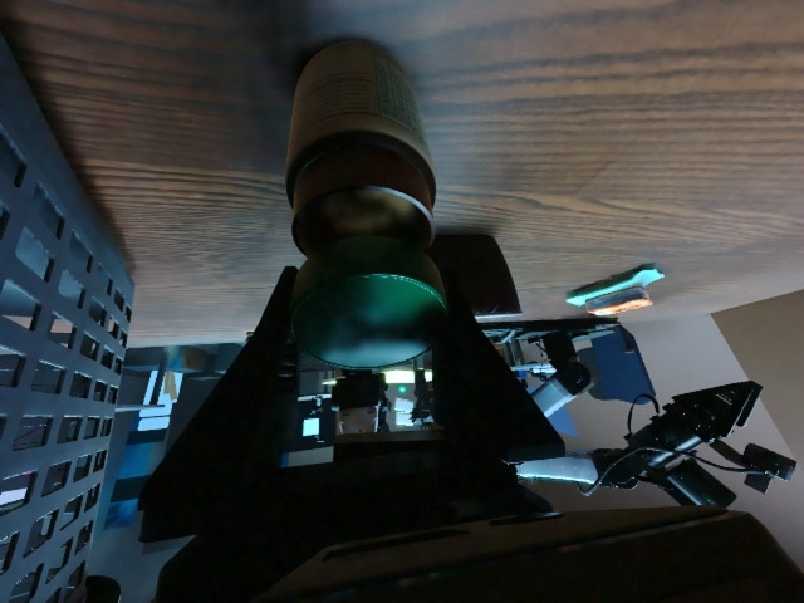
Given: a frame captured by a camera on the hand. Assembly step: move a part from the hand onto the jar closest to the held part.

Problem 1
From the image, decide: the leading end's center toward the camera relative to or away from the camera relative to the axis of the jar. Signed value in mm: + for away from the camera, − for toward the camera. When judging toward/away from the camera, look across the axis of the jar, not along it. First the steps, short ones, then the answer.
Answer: Leading end at x=371, y=297, jar at x=366, y=241
Gap along the axis ≈ 17.9 mm
Pushed straight on, it lands at x=369, y=264
Its miss has a component of 22.4 px away from the camera
Scale that way ≈ 1.2 px/mm
Offset = 22.4 / 1.2 = 18.7 mm
Final answer: 18.7
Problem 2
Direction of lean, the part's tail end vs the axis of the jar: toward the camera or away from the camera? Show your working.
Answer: If it were straight, the part would be seen about 67° from end-on
It's seen about 47° from end-on
Its tail end leans 67 - 47 = 20° toward the camera, so its leading end points away from the camera
Final answer: Toward
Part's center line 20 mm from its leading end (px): x=373, y=332
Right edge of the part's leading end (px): x=440, y=293
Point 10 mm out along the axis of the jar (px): x=368, y=261
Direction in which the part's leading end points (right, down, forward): [-0.12, -0.74, 0.66]
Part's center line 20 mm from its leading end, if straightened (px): x=373, y=338
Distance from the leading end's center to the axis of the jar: 18.6 mm
